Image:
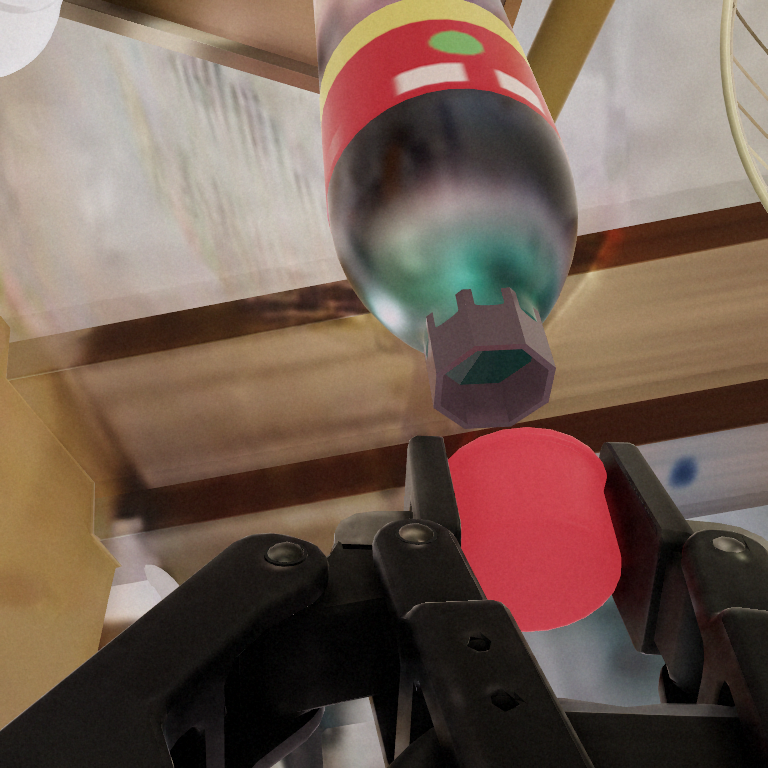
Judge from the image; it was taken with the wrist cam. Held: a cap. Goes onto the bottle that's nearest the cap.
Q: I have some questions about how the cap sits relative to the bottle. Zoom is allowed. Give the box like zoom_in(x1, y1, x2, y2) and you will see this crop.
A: zoom_in(260, 290, 650, 680)
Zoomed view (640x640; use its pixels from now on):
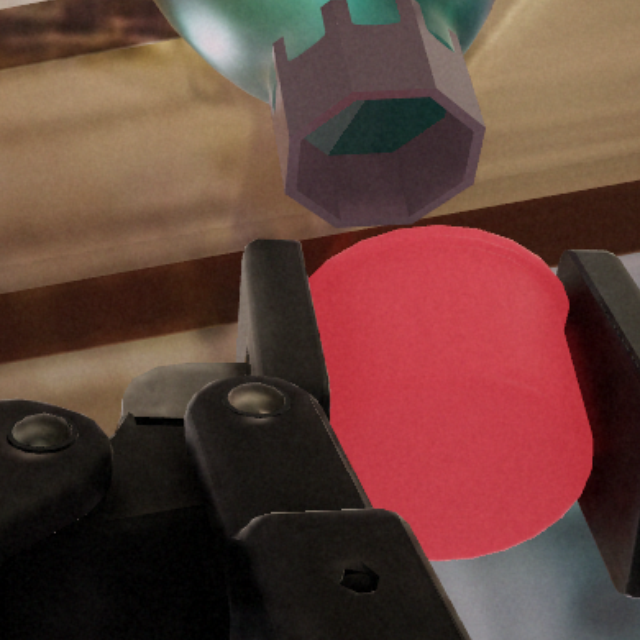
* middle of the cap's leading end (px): (426, 333)
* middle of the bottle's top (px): (383, 161)
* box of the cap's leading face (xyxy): [281, 222, 570, 432]
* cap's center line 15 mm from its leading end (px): (442, 432)
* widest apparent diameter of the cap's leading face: 291 px
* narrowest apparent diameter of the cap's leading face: 207 px
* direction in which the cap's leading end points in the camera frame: [0.01, -0.60, 0.80]
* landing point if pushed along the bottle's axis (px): (387, 182)
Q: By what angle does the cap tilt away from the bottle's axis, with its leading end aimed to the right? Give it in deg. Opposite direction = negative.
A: 3
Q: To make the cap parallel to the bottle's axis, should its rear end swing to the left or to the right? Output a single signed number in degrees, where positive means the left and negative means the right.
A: -3
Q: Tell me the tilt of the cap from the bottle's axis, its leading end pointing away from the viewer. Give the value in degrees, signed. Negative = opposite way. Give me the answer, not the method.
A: 9
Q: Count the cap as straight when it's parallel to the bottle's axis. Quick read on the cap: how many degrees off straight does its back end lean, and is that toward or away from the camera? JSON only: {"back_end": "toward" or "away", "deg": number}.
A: {"back_end": "toward", "deg": 9}
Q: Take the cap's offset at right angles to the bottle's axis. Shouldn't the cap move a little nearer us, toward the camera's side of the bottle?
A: Yes
